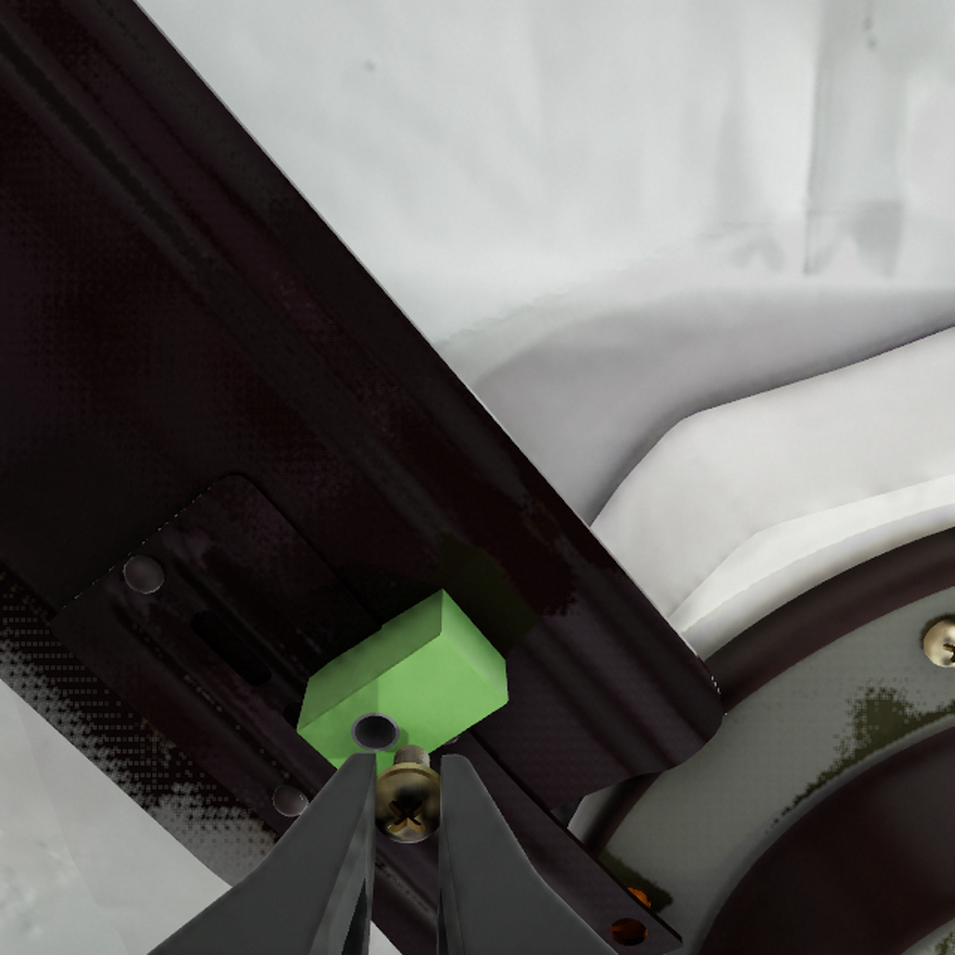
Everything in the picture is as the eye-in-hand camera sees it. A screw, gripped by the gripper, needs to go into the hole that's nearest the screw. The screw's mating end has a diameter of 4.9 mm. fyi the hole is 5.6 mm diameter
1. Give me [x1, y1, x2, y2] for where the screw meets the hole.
[330, 660, 530, 860]
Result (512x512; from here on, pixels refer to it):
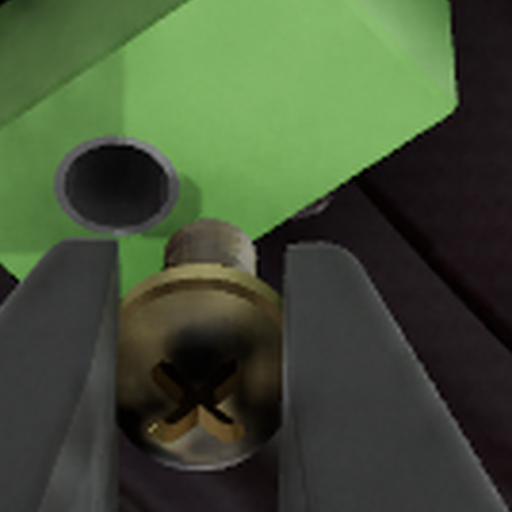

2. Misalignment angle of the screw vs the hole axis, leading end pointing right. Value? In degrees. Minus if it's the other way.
1

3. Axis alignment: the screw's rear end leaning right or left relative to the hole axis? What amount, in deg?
left, 1°

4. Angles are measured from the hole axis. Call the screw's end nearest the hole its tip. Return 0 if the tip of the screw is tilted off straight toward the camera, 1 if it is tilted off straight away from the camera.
1

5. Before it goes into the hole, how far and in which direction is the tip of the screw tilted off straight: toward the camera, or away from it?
10° away from the camera

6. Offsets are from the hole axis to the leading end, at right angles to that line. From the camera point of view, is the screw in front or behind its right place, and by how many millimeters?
Behind, 1.7 mm

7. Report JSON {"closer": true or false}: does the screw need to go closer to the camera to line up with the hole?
{"closer": true}

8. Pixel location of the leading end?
(210, 255)

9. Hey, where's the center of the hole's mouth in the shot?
(116, 186)

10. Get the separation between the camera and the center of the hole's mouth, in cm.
13.0 cm

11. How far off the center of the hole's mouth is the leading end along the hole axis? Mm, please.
2.9 mm

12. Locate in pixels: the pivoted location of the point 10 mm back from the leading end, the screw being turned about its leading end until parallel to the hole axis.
(200, 394)

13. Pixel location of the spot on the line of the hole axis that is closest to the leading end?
(112, 222)

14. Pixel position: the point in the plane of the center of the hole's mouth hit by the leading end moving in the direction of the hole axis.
(212, 218)
